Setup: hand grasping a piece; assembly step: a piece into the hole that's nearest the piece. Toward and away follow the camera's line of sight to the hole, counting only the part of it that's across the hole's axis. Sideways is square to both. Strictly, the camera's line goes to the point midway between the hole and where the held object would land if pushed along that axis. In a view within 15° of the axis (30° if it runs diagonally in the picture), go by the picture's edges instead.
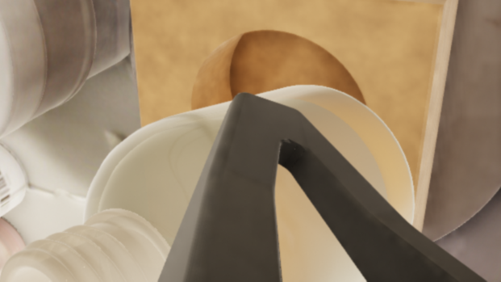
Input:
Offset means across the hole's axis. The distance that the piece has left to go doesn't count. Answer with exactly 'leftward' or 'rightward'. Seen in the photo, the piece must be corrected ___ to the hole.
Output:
leftward
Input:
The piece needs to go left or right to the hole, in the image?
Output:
Left
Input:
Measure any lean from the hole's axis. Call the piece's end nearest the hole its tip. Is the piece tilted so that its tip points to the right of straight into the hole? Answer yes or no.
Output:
yes
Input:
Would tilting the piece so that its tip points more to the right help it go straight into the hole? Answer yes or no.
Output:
no
